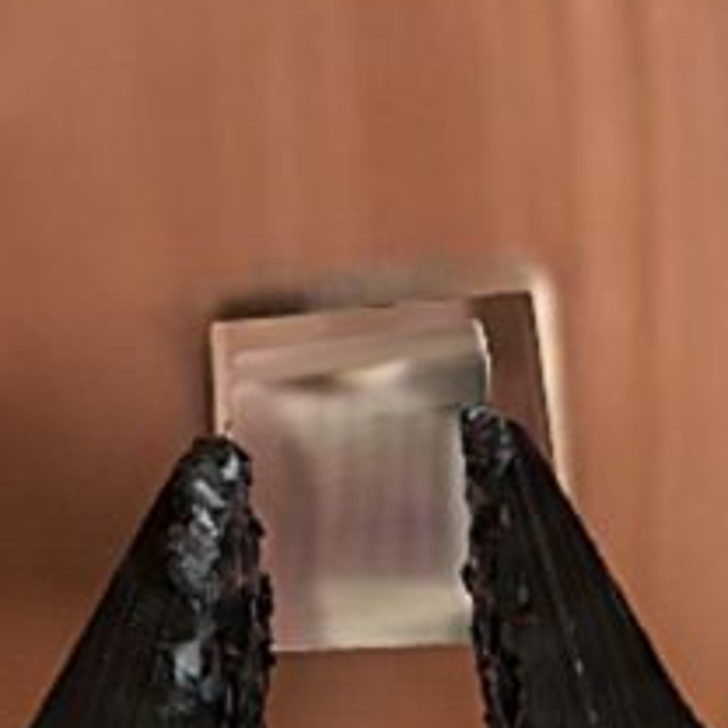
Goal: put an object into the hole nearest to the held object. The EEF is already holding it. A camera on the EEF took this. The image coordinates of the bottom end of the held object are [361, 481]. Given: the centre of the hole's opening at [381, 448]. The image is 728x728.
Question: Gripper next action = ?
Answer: Tilt the object's rear end 17.5° to the near side, pivoting on its leading end. Shift the object 2.1 mm right. Then guide it straight in.

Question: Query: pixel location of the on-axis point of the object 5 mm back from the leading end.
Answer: [362, 517]

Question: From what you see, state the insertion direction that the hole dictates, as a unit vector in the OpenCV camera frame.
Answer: [0.10, -0.13, 0.99]

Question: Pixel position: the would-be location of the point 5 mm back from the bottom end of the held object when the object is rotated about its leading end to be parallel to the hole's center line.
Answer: [362, 503]

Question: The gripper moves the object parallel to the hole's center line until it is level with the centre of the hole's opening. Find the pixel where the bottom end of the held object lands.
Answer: [360, 440]

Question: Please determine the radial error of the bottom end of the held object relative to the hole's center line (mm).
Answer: 2.3

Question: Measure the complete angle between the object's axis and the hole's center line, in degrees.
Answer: 17.6
